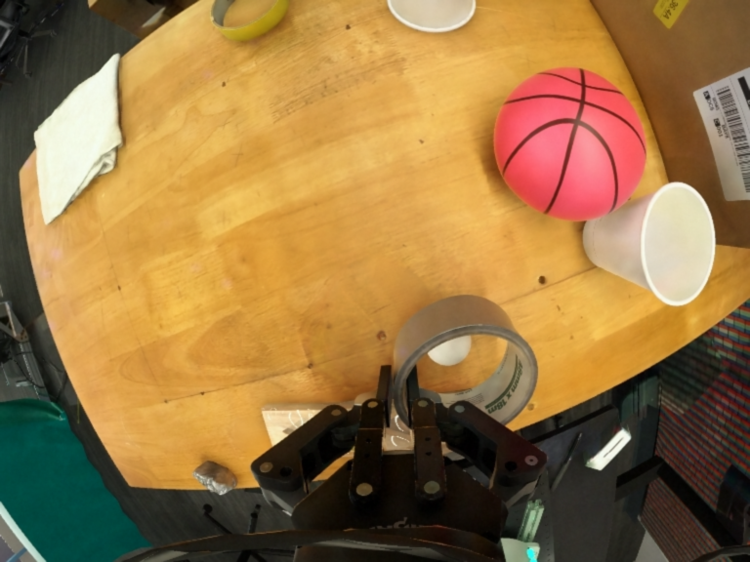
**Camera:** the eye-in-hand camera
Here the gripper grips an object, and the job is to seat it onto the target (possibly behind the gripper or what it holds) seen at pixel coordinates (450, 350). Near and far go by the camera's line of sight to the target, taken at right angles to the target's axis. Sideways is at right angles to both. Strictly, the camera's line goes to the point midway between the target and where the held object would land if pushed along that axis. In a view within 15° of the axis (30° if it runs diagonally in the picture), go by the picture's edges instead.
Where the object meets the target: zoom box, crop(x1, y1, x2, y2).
crop(330, 230, 540, 440)
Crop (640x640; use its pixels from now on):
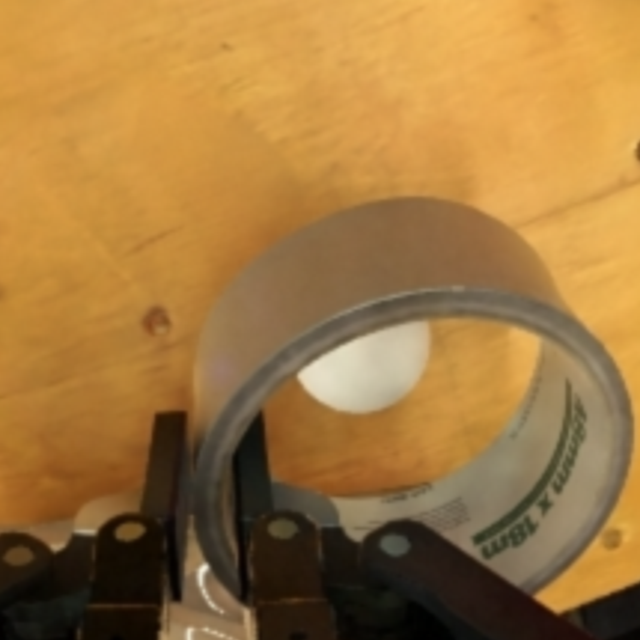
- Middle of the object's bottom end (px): (385, 372)
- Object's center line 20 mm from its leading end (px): (400, 418)
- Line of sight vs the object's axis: 33°
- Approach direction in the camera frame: [0.09, -0.15, 0.98]
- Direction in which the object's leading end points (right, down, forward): [0.04, -0.32, 0.95]
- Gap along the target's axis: 22 mm
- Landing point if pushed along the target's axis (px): (373, 343)
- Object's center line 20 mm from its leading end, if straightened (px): (398, 404)

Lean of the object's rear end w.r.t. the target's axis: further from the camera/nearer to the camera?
Further

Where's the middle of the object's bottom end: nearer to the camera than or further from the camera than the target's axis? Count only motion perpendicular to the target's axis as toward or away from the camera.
Nearer

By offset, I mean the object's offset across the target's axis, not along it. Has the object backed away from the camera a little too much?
No
